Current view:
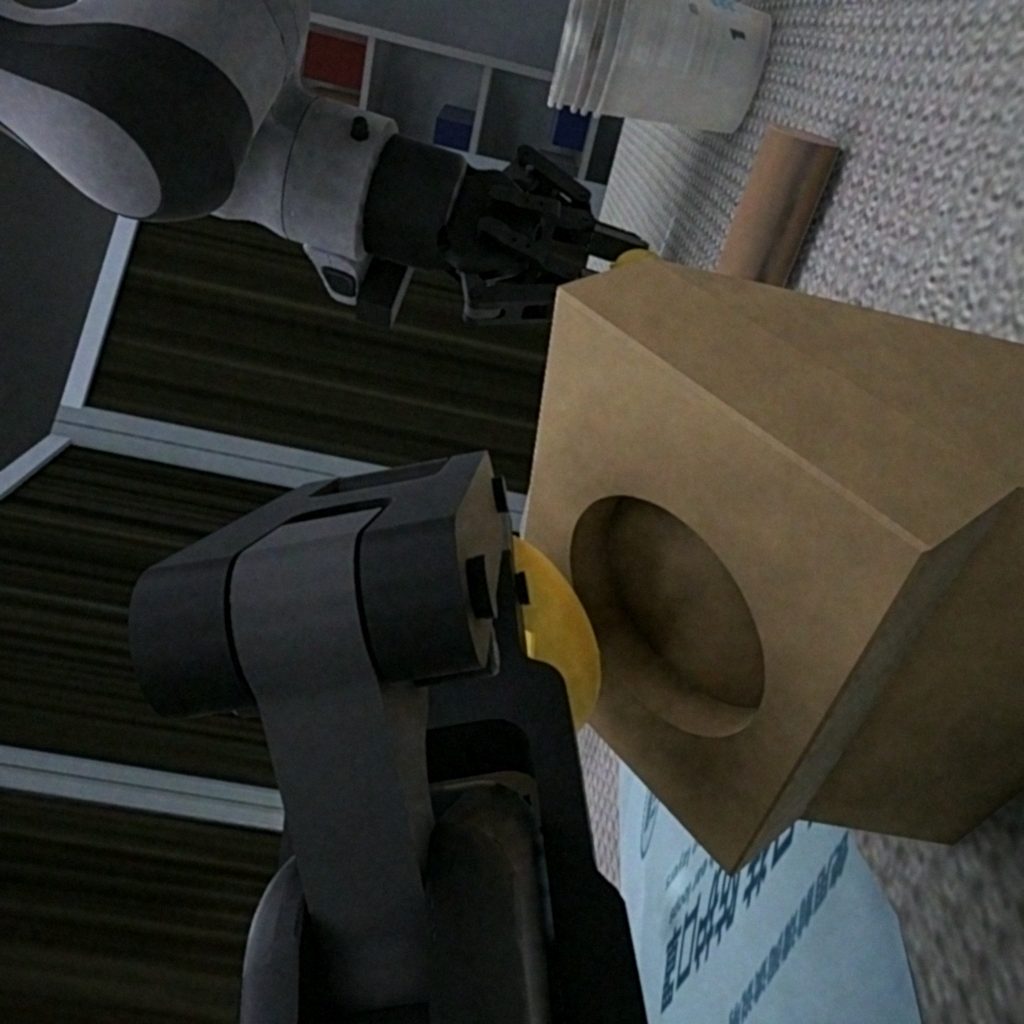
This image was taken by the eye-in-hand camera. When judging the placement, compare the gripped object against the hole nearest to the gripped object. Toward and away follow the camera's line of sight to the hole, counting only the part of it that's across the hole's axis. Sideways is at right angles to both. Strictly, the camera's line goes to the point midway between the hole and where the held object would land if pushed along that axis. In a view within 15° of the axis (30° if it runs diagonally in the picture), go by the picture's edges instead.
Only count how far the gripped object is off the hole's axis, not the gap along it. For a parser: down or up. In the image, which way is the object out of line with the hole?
up
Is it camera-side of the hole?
No.
